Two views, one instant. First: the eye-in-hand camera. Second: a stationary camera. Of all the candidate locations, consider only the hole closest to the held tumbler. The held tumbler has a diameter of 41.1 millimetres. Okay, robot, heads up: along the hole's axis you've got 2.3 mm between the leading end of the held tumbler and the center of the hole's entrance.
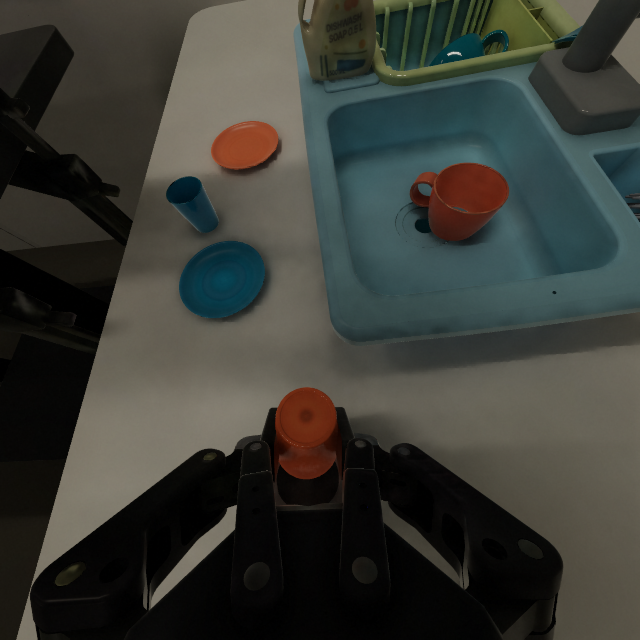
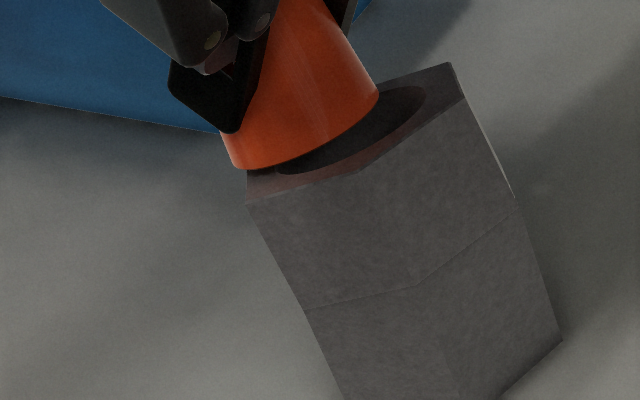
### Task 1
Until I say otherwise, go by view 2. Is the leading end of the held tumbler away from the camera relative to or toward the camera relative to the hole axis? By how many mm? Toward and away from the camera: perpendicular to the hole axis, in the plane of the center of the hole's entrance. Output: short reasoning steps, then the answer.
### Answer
Leading end at [305, 128], hole at [349, 129]
Gap along the axis ≈ 2.3 mm
Pushed straight in, it lands at [309, 135]
Its miss has a component of 13.0 px away from the camera
Scale that way ≈ 1.07 px/mm
Offset = 13.0 / 1.07 = 12.1 mm
=> 12.1 mm away
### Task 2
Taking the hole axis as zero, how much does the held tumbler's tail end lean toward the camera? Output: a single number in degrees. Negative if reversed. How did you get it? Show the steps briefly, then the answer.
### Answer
Leading end at [305, 128]
20 mm back along its center line: [271, 59]
If it were straight, that would be at [269, 59]
The difference has a component of 0.4 px toward the camera
At about 0.86 px/mm, that's 0.4 / 0.86 = 0.5 mm
Its tail end leans asin(0.5 / 20) = 1° that way, so its leading end points away from the camera
=> +1
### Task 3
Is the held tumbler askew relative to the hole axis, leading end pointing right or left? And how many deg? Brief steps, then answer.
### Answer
Leading end at [305, 128]
20 mm back along its center line: [271, 59]
If it were straight, that would be at [269, 59]
The difference has a component of 1.5 px right
At about 4.02 px/mm, that's 1.5 / 4.02 = 0.4 mm
Its tail end leans asin(0.4 / 20) = 1° that way, so its leading end points left
=> 1° left
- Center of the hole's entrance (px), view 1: [307, 470]
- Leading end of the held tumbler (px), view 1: [307, 442]
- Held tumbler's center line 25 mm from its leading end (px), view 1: [306, 431]
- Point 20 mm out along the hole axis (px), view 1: [307, 462]
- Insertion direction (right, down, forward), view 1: [-0.03, 0.65, 0.76]
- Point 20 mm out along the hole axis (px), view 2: [313, 58]
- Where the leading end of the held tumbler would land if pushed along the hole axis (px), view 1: [307, 443]
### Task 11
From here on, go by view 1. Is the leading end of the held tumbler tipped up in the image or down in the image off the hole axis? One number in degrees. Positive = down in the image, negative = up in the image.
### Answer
-2
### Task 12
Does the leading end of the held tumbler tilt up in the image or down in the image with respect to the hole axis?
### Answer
Up
